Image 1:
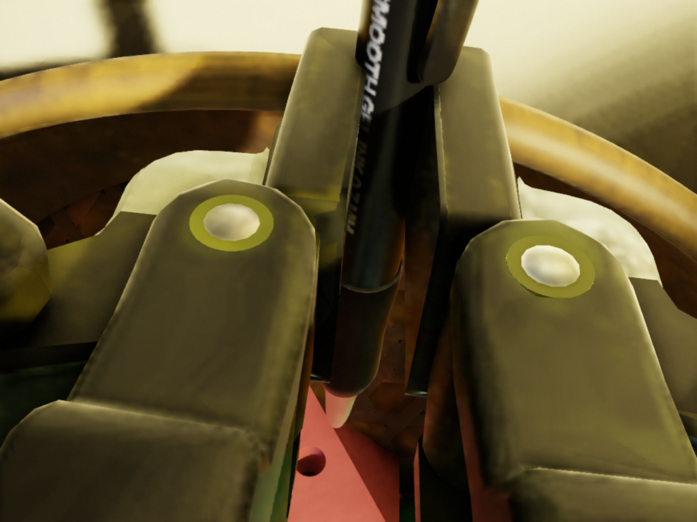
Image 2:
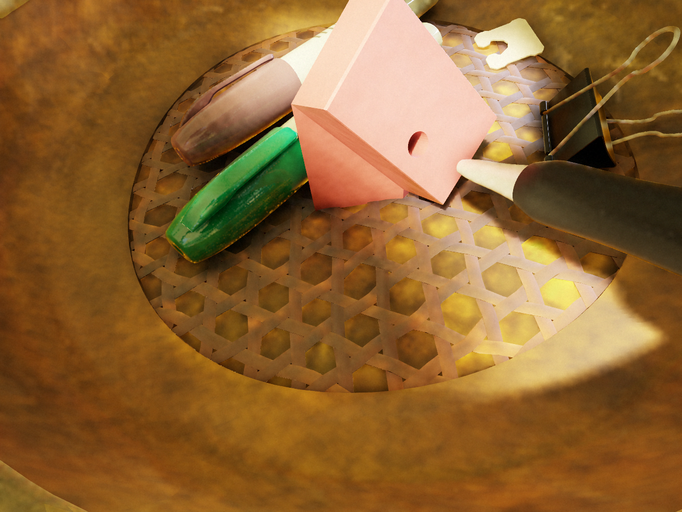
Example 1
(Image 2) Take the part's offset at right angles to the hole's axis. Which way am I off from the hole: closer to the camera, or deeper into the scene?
Closer to the camera.

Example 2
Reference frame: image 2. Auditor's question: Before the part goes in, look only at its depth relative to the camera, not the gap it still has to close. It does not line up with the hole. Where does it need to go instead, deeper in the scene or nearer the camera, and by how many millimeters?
Deeper in the scene, 3.9 mm

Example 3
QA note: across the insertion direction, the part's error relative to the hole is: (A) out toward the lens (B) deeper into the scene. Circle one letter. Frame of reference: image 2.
A

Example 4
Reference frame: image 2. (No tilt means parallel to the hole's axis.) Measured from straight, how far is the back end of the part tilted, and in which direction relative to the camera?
2°, toward the camera

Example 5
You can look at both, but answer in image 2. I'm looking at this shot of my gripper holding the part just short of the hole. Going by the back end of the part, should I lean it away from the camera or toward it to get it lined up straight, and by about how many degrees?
Away from the camera, 2°

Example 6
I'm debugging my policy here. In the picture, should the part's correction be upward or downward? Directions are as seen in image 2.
Upward
